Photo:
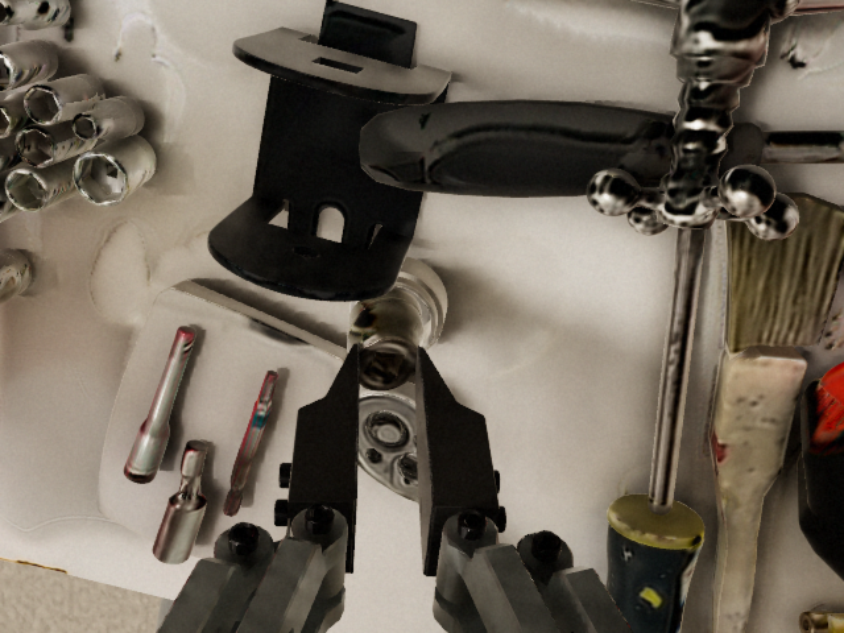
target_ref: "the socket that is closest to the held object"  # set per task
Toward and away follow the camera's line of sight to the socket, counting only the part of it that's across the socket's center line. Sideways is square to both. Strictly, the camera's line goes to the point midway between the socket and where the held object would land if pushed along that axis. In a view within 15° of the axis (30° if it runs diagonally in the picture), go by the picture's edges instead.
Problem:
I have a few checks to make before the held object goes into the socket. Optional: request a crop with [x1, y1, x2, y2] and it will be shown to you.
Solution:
[270, 190, 510, 430]
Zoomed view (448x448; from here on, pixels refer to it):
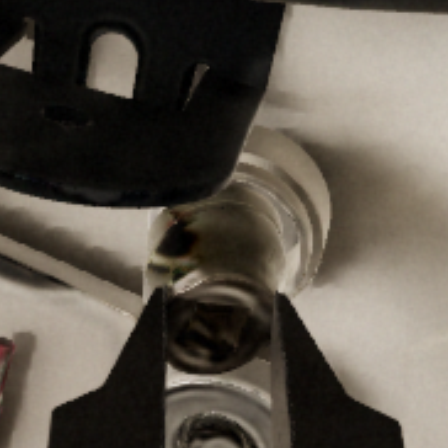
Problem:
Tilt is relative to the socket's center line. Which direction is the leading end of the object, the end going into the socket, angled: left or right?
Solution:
left
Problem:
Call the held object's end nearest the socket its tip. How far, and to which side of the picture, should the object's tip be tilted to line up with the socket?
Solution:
13° to the right
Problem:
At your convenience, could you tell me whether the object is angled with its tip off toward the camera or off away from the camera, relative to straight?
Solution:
Toward
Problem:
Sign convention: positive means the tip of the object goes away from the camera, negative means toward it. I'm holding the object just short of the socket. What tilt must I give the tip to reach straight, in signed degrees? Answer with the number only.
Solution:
8
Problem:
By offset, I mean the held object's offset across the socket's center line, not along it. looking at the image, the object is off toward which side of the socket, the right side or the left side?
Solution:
the left side
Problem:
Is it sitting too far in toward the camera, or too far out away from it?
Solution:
Too far in toward the camera
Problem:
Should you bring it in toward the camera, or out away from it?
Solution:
Out away from it
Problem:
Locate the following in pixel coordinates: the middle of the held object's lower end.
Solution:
x=214, y=239
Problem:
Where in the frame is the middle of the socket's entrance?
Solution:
x=232, y=243
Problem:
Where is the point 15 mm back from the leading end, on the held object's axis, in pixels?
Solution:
x=215, y=302
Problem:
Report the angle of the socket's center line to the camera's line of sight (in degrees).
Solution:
24
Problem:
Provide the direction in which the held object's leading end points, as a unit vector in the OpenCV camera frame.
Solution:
[-0.05, -0.56, 0.83]
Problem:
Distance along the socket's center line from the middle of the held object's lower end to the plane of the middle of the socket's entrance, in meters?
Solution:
0.015 m
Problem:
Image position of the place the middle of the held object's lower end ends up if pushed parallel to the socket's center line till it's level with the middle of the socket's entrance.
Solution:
x=230, y=201
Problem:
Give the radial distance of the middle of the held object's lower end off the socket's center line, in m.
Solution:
0.007
